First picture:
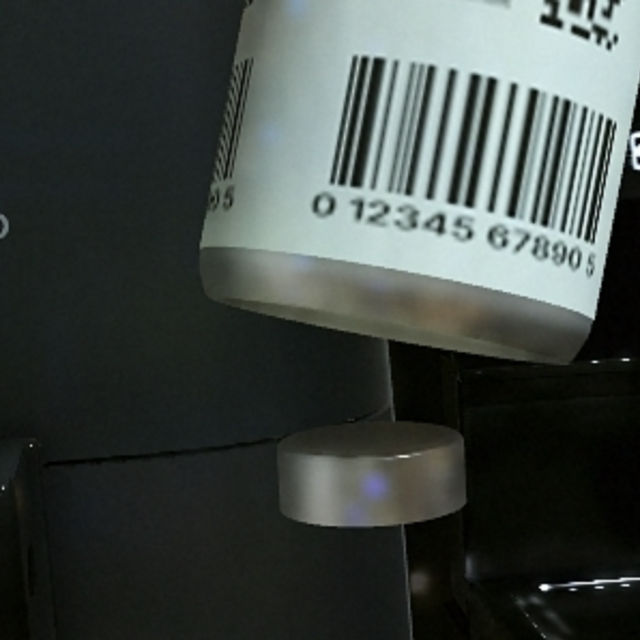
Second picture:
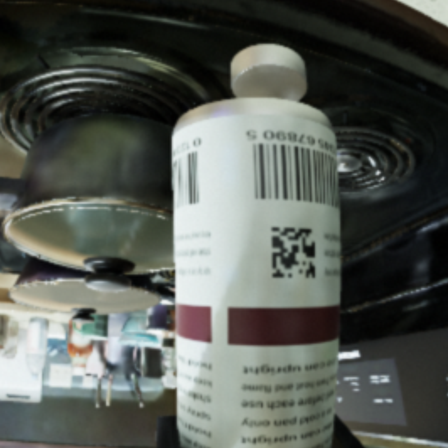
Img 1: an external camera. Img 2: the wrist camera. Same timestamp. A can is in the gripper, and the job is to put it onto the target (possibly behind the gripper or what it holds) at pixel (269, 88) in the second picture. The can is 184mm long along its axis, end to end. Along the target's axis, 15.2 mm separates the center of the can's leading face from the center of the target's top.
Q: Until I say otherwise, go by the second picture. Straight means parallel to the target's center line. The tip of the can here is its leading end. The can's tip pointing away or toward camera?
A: toward
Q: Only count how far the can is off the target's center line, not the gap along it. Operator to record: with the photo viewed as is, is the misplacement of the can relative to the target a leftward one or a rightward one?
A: Leftward
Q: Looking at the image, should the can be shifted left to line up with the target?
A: No
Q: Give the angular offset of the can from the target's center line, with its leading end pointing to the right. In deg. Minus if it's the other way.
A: -1
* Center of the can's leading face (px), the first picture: (386, 331)
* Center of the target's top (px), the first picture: (369, 436)
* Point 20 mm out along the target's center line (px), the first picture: (362, 293)
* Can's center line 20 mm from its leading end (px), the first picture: (414, 183)
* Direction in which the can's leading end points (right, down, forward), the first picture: [-0.18, 0.98, 0.02]
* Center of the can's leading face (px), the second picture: (252, 123)
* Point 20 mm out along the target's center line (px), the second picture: (272, 135)
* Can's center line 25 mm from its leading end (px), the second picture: (256, 196)
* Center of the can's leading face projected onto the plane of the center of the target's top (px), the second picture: (251, 88)
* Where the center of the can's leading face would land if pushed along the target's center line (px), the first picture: (392, 442)
